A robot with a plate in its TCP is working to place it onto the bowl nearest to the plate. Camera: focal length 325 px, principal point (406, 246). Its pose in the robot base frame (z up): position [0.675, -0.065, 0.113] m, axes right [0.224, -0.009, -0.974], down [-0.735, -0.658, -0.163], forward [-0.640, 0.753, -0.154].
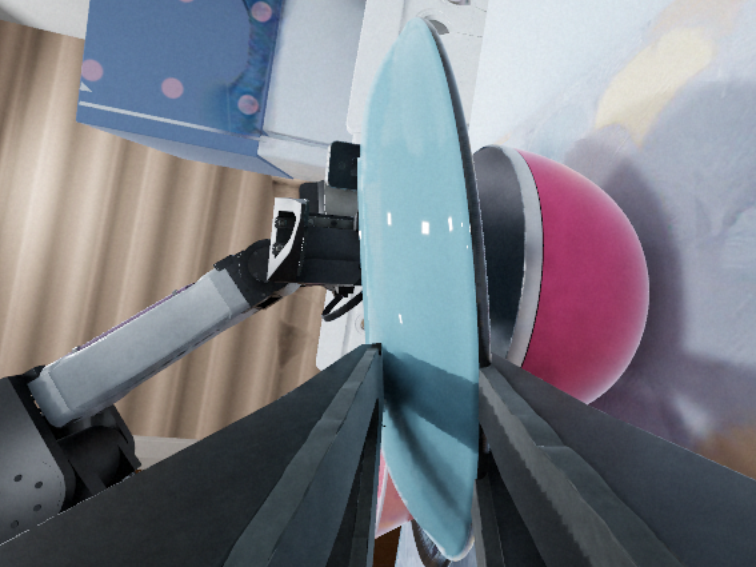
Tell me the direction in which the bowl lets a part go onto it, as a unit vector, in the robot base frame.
[0.00, 0.00, -1.00]
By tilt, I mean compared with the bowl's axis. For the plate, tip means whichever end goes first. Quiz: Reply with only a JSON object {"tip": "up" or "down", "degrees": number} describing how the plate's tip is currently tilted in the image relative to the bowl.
{"tip": "up", "degrees": 12}
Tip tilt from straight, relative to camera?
3° toward the camera.
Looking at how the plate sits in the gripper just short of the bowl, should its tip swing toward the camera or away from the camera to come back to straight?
Its tip should swing 3° away from the camera.
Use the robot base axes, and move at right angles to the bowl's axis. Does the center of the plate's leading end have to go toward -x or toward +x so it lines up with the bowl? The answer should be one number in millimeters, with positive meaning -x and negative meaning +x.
+5.7
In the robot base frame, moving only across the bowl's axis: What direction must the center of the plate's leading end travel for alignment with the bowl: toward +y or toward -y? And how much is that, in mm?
+y, 7.2 mm
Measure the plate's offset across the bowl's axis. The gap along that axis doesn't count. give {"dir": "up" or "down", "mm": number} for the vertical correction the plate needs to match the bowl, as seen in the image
{"dir": "up", "mm": 1.0}
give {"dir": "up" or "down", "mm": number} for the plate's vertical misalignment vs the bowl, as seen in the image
{"dir": "down", "mm": 1.0}
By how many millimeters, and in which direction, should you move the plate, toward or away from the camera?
9.2 mm away from the camera
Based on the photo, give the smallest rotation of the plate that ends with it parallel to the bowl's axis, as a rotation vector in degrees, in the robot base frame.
[-7, 11, 0]
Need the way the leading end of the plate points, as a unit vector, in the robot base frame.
[0.19, 0.11, -0.98]
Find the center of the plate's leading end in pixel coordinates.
(413, 272)
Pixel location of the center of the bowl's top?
(456, 276)
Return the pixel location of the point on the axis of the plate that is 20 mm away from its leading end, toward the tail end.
(367, 275)
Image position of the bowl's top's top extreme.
(474, 151)
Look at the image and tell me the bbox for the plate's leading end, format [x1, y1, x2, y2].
[394, 17, 494, 558]
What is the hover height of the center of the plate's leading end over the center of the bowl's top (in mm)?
22.3 mm
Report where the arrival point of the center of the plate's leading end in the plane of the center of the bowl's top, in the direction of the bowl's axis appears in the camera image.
(462, 279)
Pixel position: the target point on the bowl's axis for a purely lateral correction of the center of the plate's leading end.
(410, 269)
